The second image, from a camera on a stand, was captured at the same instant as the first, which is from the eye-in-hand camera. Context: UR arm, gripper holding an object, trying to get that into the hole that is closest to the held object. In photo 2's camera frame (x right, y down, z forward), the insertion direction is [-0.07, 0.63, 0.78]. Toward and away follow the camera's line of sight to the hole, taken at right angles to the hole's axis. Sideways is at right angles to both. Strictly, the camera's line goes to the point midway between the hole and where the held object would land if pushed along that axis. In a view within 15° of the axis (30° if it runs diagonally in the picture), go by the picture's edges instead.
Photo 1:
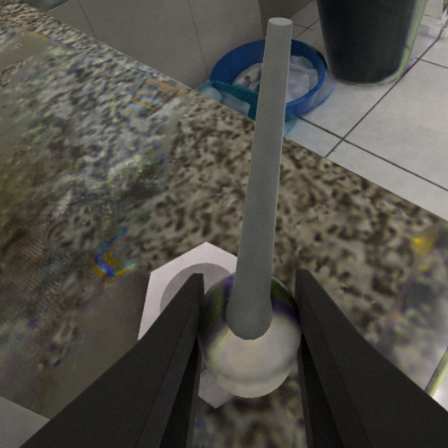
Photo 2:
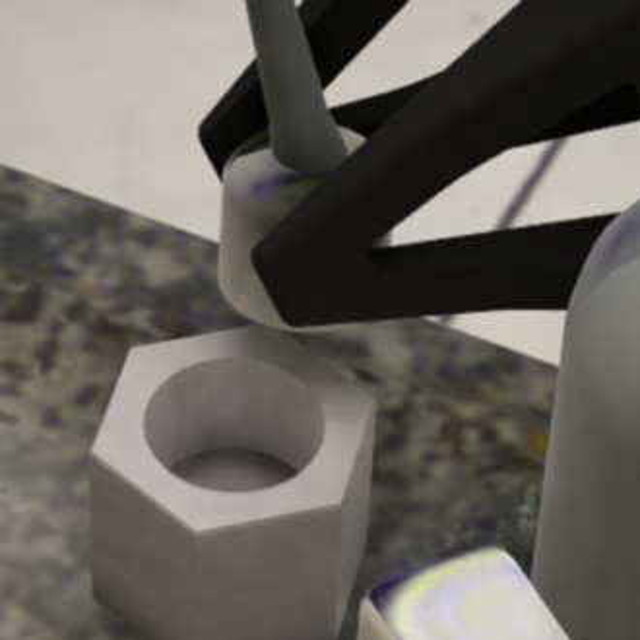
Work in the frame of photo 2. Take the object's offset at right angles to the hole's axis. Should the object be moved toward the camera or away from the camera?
toward the camera
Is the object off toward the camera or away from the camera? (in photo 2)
away from the camera
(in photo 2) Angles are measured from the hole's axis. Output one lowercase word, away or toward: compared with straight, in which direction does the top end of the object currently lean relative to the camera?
away
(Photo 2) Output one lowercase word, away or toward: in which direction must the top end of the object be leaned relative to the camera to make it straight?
toward
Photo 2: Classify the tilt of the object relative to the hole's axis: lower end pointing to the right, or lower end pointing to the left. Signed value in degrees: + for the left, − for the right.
1
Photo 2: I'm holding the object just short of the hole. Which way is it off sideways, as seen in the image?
Right.
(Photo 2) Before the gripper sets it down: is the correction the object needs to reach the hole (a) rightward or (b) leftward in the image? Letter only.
b
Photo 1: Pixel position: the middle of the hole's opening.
[200, 301]
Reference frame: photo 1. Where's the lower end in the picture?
[248, 342]
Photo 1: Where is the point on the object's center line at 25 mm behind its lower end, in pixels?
[249, 312]
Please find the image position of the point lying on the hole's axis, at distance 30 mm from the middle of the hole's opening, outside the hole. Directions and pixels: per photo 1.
[175, 255]
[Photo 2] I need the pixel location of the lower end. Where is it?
[302, 280]
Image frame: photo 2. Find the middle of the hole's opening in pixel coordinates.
[234, 424]
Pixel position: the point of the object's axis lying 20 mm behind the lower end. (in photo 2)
[311, 168]
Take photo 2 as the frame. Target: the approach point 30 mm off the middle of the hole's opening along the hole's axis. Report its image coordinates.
[237, 278]
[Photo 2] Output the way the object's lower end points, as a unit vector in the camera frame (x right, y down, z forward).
[-0.09, 0.74, 0.66]
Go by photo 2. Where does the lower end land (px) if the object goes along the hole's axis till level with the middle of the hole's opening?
[301, 323]
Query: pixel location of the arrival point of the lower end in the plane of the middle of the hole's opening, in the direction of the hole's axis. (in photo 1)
[253, 353]
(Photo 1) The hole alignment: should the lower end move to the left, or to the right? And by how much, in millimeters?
7.6 mm left
